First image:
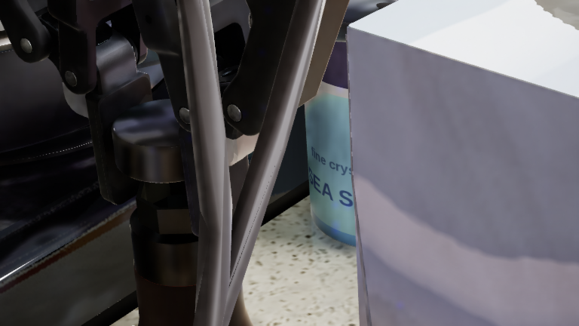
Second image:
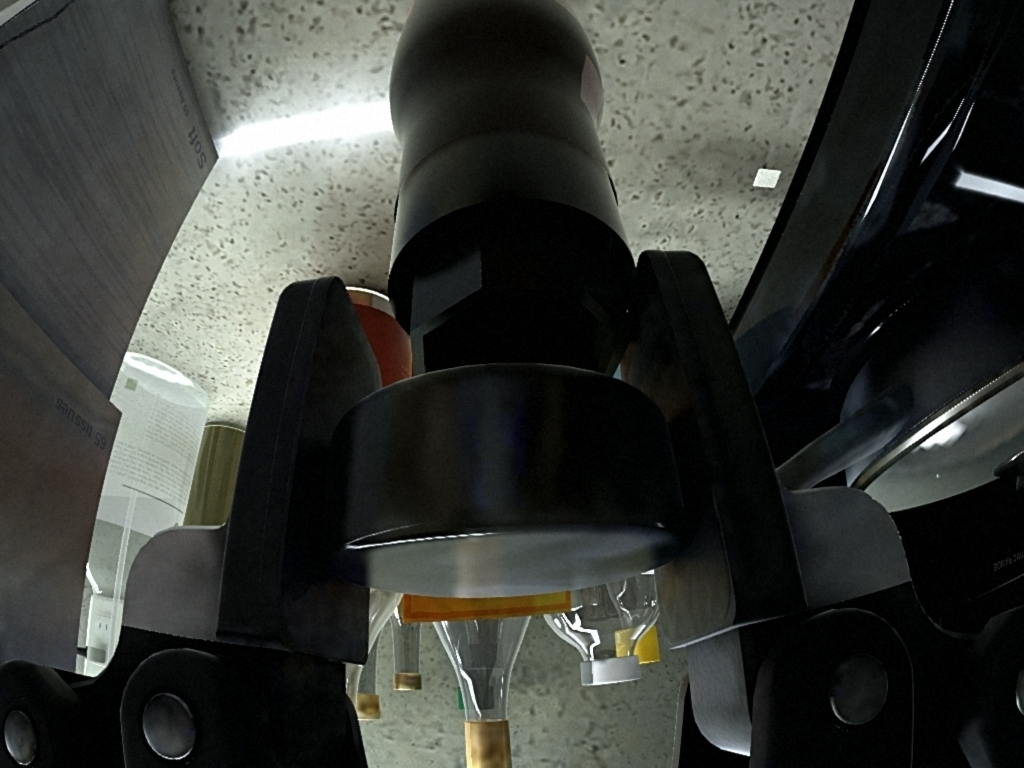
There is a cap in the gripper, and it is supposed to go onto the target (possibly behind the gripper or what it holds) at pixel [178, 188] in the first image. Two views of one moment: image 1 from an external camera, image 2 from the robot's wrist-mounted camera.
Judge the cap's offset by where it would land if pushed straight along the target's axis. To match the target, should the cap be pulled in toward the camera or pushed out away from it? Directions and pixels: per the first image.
Pushed out
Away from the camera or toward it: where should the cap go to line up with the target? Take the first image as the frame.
Away from it
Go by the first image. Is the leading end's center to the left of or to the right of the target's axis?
Left
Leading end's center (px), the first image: (169, 158)
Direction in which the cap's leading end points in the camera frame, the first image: [0.05, 0.88, 0.47]
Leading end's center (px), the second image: (500, 449)
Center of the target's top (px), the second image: (518, 360)
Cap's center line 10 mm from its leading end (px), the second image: (505, 549)
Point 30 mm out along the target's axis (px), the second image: (539, 622)
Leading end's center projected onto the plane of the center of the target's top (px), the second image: (494, 337)
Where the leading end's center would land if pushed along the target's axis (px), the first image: (174, 197)
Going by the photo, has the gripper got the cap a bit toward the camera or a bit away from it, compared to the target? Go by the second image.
A bit toward the camera, 5 mm.
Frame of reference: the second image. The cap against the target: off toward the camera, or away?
toward the camera
